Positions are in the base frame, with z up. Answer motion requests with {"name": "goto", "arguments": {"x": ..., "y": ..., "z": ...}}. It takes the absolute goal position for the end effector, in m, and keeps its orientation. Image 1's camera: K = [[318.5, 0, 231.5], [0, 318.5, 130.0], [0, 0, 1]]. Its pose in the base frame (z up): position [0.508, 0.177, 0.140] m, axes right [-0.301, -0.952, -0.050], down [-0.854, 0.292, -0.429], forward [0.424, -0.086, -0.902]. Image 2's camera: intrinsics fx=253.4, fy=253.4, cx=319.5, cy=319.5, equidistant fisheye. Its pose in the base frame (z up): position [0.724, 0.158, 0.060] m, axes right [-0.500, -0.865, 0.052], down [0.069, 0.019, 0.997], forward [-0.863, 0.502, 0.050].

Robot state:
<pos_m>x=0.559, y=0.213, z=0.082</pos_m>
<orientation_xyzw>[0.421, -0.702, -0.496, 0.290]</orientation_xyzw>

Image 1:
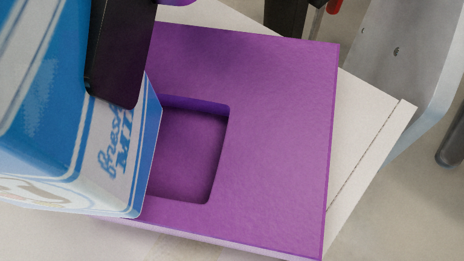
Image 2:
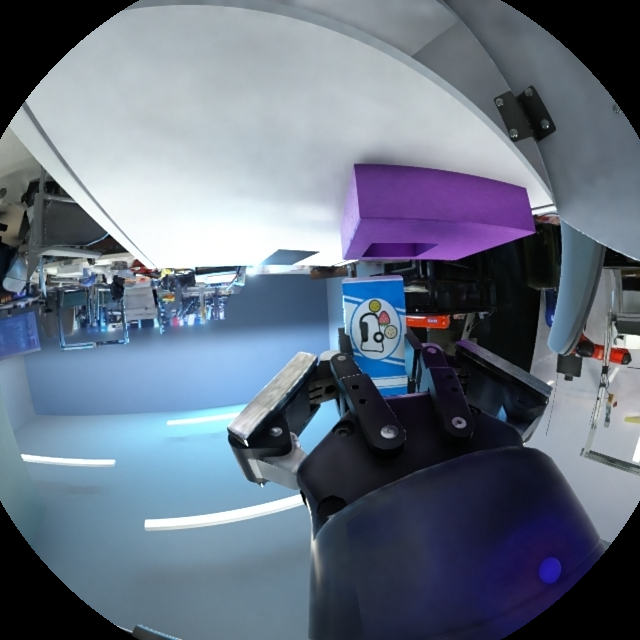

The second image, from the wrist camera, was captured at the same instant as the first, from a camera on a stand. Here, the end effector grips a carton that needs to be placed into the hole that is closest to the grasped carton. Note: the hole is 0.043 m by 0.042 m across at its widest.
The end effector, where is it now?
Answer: x=0.559, y=0.213, z=0.082

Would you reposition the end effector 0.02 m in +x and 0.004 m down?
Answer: {"name": "goto", "arguments": {"x": 0.579, "y": 0.213, "z": 0.078}}

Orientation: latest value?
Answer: [0.421, -0.702, -0.496, 0.290]
